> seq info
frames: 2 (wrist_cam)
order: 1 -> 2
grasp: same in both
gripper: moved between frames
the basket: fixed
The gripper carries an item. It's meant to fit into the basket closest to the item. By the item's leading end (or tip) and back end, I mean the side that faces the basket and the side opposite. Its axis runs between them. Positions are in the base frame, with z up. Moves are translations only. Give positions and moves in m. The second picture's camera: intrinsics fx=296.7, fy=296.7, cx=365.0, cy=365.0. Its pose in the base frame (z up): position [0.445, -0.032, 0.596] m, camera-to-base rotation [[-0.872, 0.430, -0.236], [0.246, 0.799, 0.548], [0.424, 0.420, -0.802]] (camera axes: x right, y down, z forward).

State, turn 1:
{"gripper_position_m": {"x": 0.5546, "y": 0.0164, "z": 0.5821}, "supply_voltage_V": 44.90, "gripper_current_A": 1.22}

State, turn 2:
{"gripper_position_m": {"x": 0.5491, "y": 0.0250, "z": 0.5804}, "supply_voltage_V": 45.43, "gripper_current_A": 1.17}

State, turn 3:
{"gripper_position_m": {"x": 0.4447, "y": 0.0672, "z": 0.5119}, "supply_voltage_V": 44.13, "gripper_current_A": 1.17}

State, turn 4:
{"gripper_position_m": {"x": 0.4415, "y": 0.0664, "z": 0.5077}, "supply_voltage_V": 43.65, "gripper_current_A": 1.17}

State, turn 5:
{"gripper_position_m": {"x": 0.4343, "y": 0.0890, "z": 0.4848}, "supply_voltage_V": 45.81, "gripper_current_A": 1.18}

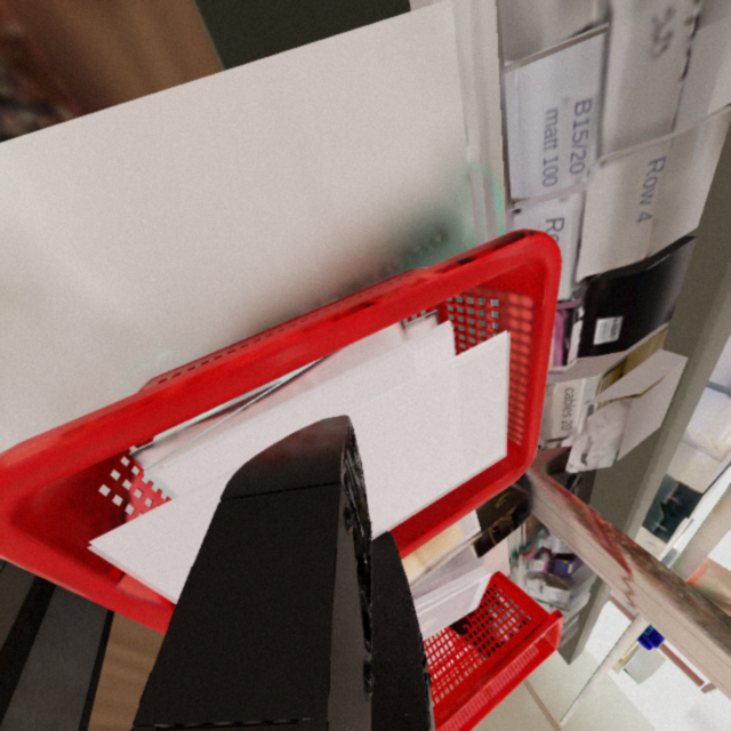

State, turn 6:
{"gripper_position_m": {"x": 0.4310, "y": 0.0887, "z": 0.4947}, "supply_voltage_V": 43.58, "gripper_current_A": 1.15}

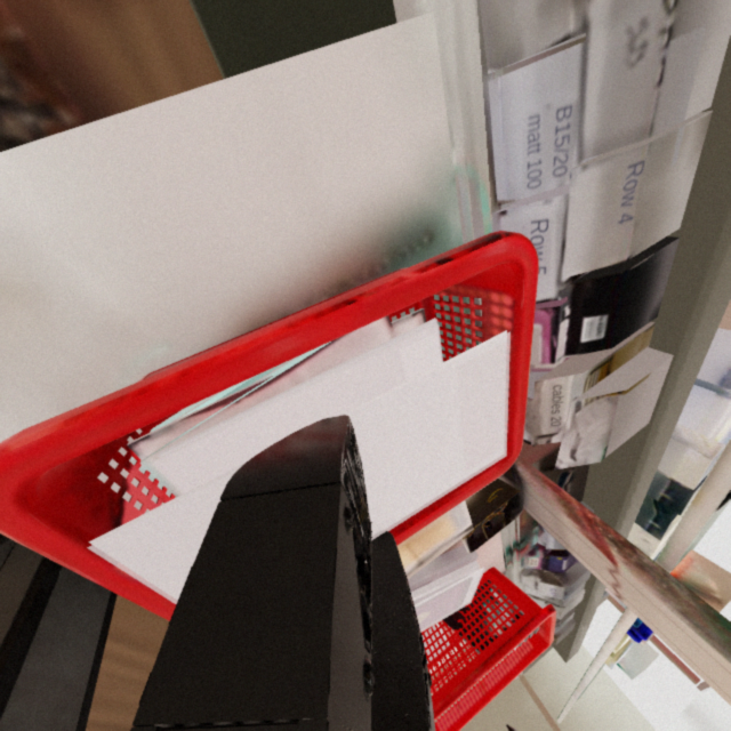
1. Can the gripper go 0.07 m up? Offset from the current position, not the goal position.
{"x": 0.0000, "y": 0.0000, "z": 0.0700}
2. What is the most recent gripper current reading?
1.15 A
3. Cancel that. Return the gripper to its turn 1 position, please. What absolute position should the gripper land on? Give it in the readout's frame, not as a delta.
{"x": 0.5546, "y": 0.0164, "z": 0.5821}
